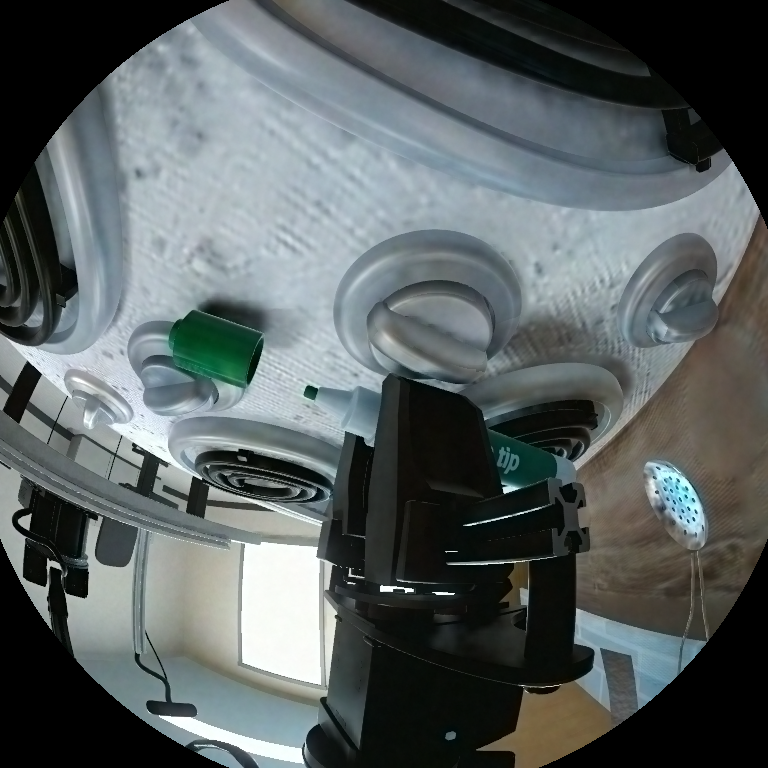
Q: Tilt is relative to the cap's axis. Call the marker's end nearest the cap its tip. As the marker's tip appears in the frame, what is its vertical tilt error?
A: Tip tilted up
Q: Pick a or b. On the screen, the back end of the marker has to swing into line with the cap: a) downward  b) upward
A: b
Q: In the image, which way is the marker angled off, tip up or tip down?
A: Tip up
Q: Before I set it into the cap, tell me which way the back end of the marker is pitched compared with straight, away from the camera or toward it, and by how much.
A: Toward the camera by 2°
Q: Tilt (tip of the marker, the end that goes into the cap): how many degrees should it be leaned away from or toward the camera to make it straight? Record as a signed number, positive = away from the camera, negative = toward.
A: -2°
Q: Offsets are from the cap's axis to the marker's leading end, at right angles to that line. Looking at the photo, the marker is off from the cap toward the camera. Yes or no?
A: Yes
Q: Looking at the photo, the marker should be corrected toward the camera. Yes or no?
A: No
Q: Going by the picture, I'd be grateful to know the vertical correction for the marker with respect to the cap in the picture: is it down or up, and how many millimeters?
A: Up, 3.4 mm
